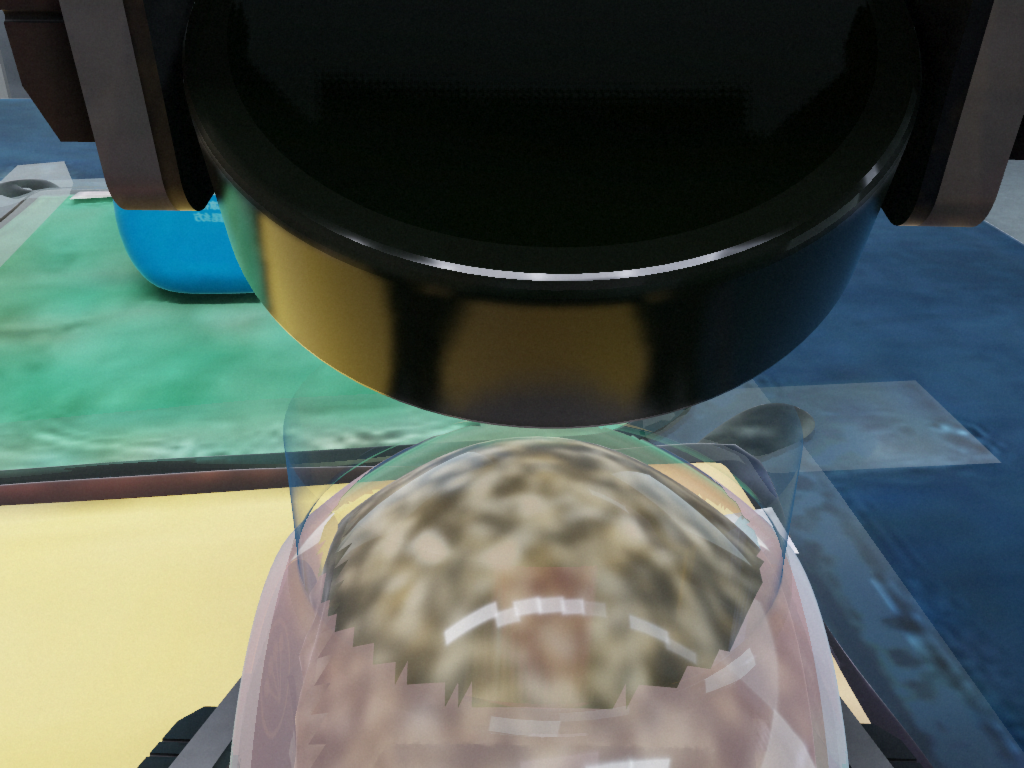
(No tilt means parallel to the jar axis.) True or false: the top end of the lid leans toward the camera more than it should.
True
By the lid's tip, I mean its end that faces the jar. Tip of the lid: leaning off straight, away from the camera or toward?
Away
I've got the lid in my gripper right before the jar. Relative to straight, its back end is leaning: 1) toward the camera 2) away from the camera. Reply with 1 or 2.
1
